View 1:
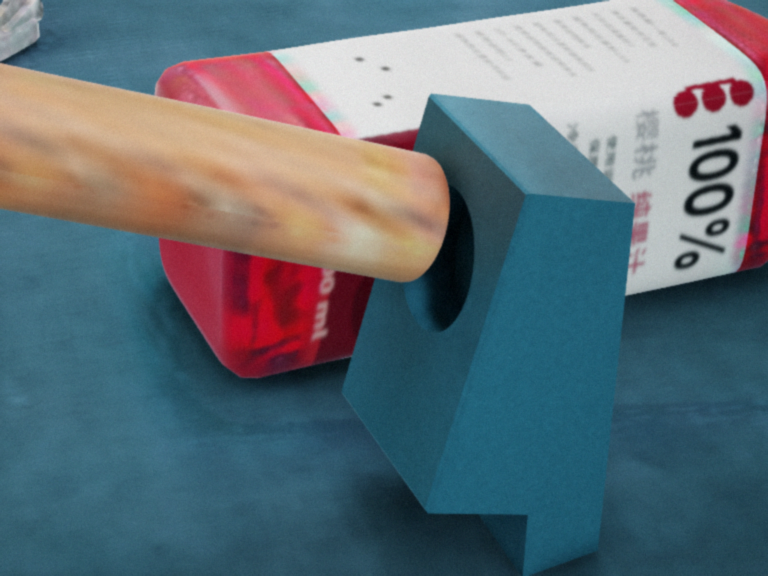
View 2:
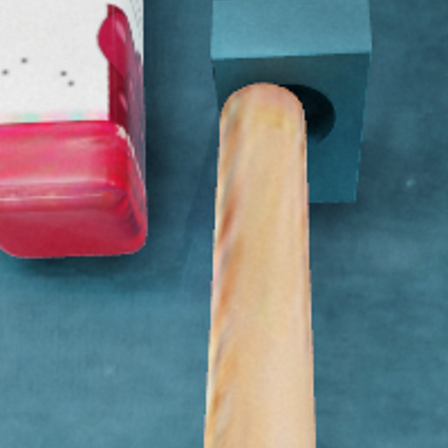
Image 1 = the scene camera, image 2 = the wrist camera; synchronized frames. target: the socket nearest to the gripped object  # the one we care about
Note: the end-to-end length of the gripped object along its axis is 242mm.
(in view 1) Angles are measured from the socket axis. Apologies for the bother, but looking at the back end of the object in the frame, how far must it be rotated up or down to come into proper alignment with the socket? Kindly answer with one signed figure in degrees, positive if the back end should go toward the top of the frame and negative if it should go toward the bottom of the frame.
-6°
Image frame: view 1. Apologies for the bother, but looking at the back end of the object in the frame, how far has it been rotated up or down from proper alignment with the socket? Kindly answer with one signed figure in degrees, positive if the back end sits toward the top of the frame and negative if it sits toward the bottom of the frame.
+6°
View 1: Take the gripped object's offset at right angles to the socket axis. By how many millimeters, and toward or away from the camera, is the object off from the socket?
5 mm away from the camera.
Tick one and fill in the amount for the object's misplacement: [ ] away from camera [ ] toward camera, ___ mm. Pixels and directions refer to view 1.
Away from camera, 5 mm
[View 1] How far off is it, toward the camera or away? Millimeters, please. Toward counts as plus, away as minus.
-5 mm
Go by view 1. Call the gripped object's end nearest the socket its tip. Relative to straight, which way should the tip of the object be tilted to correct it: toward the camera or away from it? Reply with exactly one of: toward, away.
toward
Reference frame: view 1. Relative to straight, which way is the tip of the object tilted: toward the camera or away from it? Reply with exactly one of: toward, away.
away
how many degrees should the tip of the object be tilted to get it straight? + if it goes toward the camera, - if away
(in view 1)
+3°
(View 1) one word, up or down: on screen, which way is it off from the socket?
up
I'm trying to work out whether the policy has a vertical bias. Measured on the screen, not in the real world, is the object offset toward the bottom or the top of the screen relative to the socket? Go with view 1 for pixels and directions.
Top
